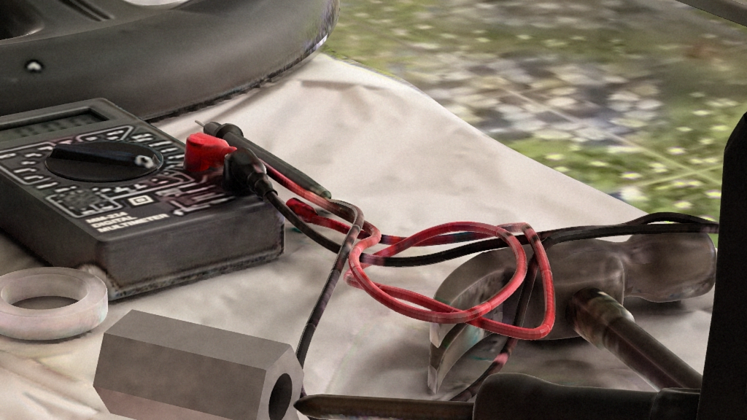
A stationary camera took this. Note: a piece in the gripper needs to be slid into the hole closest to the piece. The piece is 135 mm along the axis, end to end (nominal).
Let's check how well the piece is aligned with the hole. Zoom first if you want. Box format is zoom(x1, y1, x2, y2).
zoom(230, 250, 400, 420)
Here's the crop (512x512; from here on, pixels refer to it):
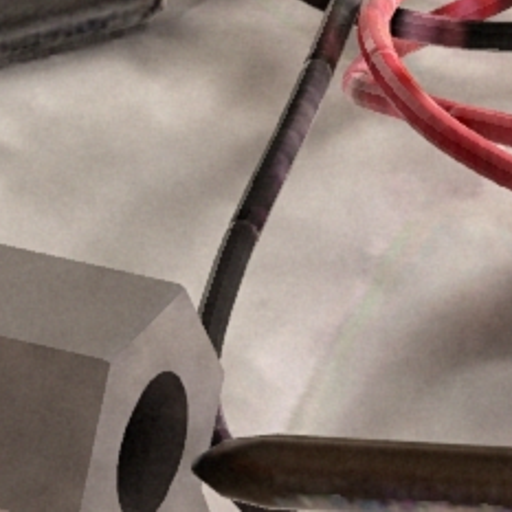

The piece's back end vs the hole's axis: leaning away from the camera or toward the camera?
Toward

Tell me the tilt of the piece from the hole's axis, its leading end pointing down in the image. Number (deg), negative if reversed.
+8

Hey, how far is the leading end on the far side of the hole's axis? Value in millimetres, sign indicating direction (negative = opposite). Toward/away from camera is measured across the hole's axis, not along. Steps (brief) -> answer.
Leading end at (195, 465), hole at (152, 447)
Gap along the axis ≈ 1.6 mm
Pushed straight in, it lands at (178, 461)
Its miss has a component of 28.0 px away from the camera
Scale that way ≈ 5.03 px/mm
Offset = 28.0 / 5.03 = 5.6 mm
So: +5.6

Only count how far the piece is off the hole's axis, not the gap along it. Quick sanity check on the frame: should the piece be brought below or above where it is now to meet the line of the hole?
Above

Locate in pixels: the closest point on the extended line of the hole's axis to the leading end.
(170, 451)

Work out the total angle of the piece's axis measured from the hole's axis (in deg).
9
